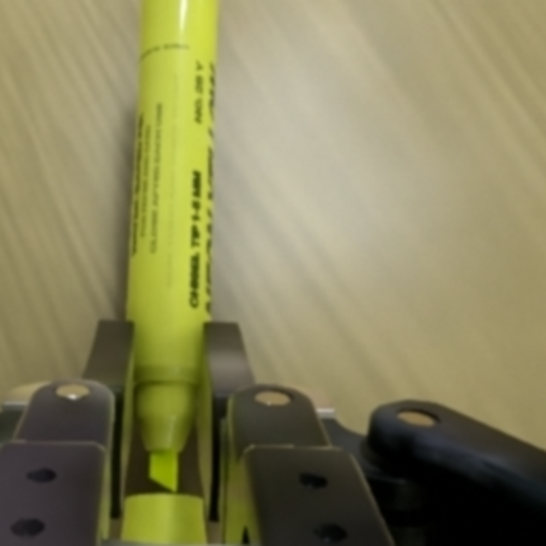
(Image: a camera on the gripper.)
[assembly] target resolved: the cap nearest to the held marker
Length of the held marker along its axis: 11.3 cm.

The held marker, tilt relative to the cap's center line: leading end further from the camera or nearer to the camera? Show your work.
Leading end at [167, 492]
50 mm back along its center line: [175, 238]
If it were straight, that would be at [170, 250]
The difference has a component of 13.3 px nearer to the camera
At about 2.1 px/mm, that's 13.3 / 2.1 = 6.3 mm
Its tail end leans asin(6.3 / 50) = 7° that way, so its leading end points further from the camera
Final answer: Further
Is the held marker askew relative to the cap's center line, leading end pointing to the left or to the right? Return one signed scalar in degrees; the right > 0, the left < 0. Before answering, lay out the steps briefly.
Leading end at [167, 492]
50 mm back along its center line: [175, 238]
If it were straight, that would be at [170, 250]
The difference has a component of 4.9 px to the right
At about 4.73 px/mm, that's 4.9 / 4.73 = 1.0 mm
Its tail end leans asin(1.0 / 50) = 1° that way, so its leading end points to the left
Final answer: -1
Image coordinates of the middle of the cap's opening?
[164, 500]
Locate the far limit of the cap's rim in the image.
[164, 505]
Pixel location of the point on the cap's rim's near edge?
[164, 494]
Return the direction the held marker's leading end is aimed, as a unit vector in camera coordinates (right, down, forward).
[-0.03, 0.94, -0.33]
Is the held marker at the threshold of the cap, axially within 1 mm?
Yes
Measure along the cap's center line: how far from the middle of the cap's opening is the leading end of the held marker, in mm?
0.8 mm
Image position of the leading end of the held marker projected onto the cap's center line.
[164, 495]
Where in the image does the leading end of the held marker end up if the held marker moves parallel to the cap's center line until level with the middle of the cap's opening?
[167, 496]
